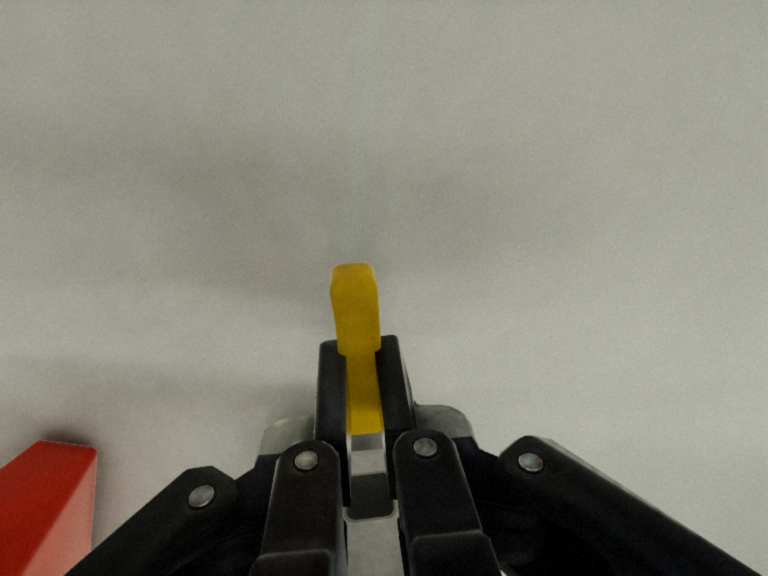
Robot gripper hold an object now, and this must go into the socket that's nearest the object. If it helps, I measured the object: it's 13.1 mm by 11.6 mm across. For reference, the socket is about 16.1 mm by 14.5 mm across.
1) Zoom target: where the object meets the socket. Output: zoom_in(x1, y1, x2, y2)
zoom_in(250, 280, 530, 560)
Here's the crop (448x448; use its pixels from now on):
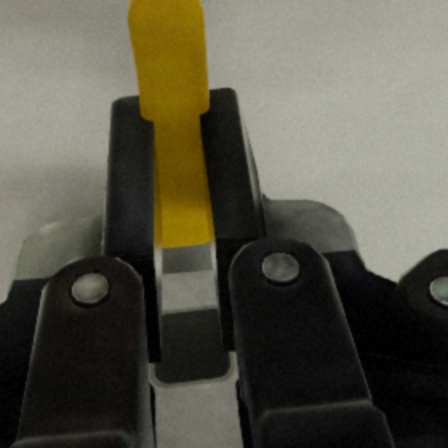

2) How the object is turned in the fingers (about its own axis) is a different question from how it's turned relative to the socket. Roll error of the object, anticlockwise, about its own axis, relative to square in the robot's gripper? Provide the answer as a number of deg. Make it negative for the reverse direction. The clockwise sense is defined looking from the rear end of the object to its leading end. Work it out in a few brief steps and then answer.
Across its leading end, its midline runs from (156, 229) to (210, 225)
Square in the fingers, that would run from (156, 230) to (210, 225)
So it's rolled about 2° clockwise
Answer: -2

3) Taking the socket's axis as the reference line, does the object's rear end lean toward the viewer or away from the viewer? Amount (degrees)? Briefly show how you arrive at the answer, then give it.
If it were straight, the object would be seen about 45° from end-on
It's seen about 42° from end-on
Its rear end leans 45 - 42 = 3° toward the viewer, so its leading end points away from the viewer
Answer: toward, 3°

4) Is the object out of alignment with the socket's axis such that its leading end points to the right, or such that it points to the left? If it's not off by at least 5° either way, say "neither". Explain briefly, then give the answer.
Leading end at (183, 227)
30 mm back along its center line: (172, 101)
If it were straight, that would be at (175, 95)
The difference has a component of 3.4 px to the left
At about 6.03 px/mm, that's 3.4 / 6.03 = 0.6 mm
Its rear end leans asin(0.6 / 30) = 1° that way, so its leading end points to the right
Answer: neither

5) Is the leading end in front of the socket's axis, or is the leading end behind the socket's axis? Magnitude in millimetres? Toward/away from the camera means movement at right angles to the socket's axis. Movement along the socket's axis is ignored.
behind, 6.2 mm

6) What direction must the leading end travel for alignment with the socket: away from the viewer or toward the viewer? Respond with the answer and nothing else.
toward

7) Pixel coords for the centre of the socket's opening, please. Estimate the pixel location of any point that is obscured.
(191, 344)

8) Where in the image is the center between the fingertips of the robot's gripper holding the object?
(175, 139)

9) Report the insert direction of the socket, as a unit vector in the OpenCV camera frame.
[0.03, 0.87, 0.50]

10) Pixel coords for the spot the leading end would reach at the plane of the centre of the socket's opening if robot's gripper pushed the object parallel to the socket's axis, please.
(189, 318)

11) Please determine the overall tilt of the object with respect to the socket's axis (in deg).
3°
